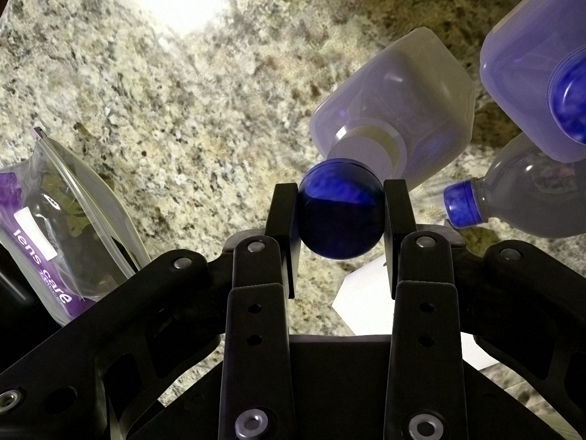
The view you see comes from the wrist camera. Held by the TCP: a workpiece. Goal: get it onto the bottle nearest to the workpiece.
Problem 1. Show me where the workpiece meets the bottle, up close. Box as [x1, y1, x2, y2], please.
[260, 80, 440, 260]
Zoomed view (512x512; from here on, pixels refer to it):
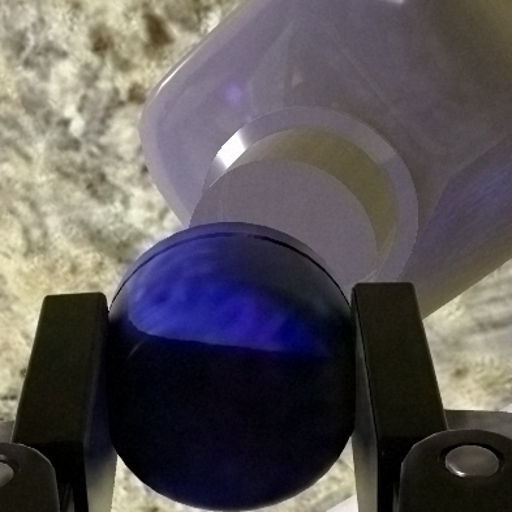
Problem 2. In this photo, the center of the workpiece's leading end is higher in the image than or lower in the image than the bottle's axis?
Lower
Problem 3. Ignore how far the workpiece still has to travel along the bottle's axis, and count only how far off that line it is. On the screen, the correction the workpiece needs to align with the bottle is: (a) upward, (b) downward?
(a) upward
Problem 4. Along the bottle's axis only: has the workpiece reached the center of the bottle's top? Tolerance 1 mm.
No
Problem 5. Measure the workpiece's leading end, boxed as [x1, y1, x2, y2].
[106, 221, 353, 439]
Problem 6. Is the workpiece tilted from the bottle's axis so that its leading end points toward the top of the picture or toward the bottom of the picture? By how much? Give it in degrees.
5° up
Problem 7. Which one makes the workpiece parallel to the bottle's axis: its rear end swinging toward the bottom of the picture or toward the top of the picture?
Up
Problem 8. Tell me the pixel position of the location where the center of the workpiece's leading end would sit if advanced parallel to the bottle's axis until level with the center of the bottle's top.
(264, 282)
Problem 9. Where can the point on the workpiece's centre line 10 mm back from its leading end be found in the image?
(228, 374)
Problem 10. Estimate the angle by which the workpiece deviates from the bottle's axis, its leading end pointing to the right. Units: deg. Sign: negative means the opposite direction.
-14
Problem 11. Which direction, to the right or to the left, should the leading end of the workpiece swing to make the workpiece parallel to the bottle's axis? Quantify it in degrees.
14° right
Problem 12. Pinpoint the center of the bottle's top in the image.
(279, 253)
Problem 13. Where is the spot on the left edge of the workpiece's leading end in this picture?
(105, 333)
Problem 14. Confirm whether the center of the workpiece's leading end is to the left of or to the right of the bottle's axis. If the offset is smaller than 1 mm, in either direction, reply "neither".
Left
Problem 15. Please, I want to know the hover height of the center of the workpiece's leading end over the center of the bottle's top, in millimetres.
19.0
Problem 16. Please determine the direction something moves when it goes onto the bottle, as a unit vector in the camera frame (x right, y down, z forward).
[0.33, -0.41, 0.85]
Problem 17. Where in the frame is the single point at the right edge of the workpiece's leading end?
(354, 337)
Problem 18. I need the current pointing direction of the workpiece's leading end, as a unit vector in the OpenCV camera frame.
[0.09, -0.51, 0.86]
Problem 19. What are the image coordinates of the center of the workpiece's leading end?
(229, 335)
